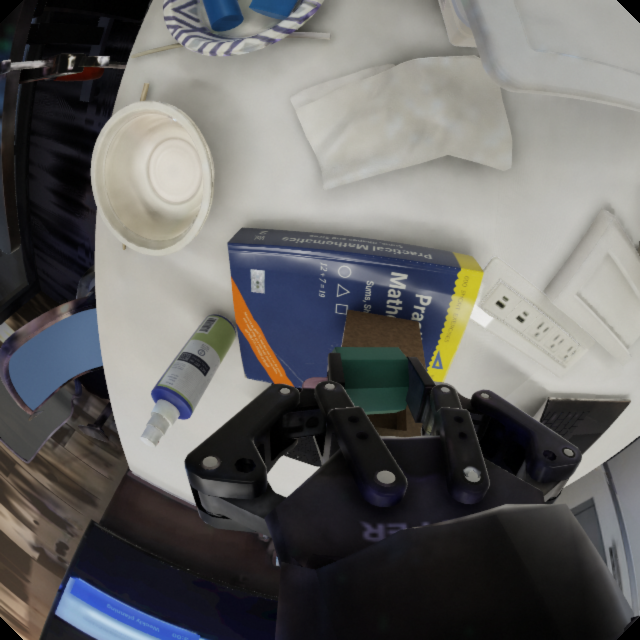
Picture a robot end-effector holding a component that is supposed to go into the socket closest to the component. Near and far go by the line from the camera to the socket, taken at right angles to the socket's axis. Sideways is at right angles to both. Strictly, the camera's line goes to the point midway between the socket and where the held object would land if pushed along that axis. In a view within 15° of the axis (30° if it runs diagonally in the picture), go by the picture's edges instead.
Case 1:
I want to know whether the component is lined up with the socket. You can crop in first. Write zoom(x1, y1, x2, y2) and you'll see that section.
zoom(250, 350, 450, 550)
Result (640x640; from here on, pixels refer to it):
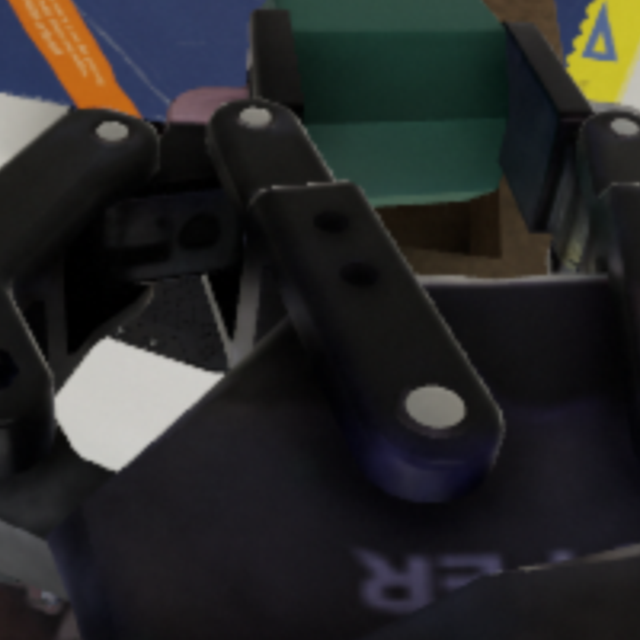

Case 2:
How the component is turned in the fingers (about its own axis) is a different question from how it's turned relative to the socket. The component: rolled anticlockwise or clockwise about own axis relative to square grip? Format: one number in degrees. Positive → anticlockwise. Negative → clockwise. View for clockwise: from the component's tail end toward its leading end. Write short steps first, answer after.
Across its leading end, its midline runs from (257, 185) to (453, 177)
Square in the fingers, that would run from (256, 176) to (457, 186)
So it's rolled about 8° anticlockwise
=> 8

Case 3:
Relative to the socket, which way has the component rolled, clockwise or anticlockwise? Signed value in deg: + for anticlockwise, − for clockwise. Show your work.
Across its leading end, its midline runs from (257, 185) to (453, 177)
Matched to the socket, that would run from (256, 169) to (458, 193)
So it's rolled about 15° anticlockwise
=> 15

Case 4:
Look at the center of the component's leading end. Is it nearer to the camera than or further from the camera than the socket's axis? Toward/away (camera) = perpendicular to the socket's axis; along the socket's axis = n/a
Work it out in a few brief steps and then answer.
Leading end at (358, 182), socket at (405, 170)
Gap along the axis ≈ 11.6 mm
Pushed straight in, it lands at (347, 215)
Its miss has a component of 61.3 px nearer to the camera
Scale that way ≈ 3.74 px/mm
Offset = 61.3 / 3.74 = 16.4 mm
=> Nearer

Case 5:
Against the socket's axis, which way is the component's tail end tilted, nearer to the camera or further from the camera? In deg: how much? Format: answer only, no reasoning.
15° further

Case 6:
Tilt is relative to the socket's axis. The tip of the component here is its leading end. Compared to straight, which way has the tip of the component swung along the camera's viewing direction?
Toward the camera

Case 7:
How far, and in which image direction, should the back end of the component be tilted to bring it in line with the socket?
6° to the right

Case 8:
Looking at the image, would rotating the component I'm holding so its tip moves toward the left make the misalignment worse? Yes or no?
No
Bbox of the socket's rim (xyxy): [298, 87, 501, 259]
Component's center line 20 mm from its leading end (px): (374, 95)
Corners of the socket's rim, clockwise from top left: (317, 87), (495, 115), (501, 259), (298, 230)
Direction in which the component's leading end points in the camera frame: [-0.08, 0.93, 0.35]
